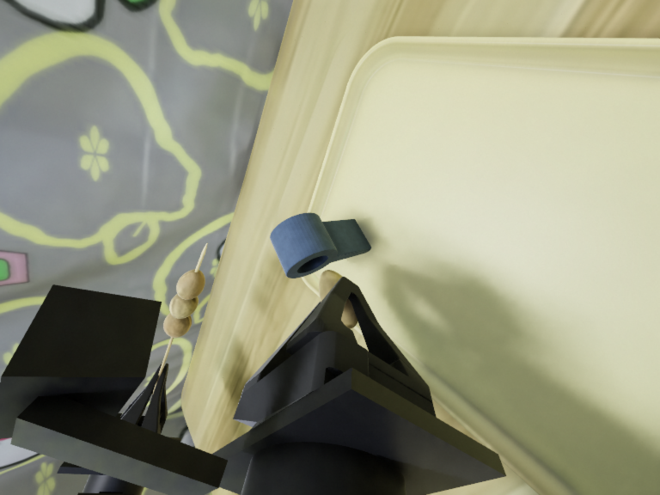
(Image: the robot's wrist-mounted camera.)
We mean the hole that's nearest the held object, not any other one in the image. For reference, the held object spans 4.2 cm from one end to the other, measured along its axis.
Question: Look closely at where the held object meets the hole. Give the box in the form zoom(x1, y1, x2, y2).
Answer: zoom(270, 200, 410, 340)
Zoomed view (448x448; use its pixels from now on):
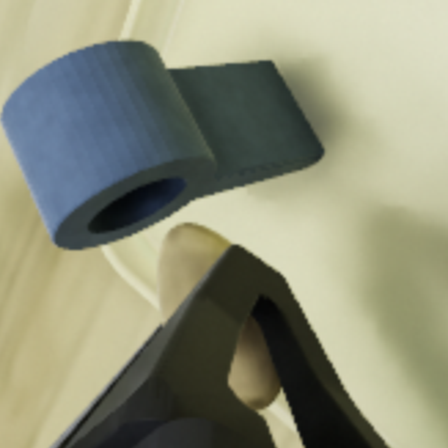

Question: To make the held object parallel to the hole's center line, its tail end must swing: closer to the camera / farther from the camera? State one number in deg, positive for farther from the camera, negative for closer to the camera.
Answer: -2

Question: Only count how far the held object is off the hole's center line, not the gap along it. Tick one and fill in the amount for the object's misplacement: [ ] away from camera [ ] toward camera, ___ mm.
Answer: Toward camera, 6 mm

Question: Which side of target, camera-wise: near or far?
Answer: Near.

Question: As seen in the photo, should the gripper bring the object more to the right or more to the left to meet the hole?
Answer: It should bring it more to the left.

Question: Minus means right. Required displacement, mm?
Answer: 6 mm
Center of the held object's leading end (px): [176, 225]
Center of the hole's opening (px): [137, 205]
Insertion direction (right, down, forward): [-0.44, -0.84, 0.33]
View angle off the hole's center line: 72 degrees
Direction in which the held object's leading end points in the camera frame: [-0.44, -0.85, 0.31]
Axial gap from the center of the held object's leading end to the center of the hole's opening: 10 mm
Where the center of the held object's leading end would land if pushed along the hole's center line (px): [157, 187]
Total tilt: 2 degrees
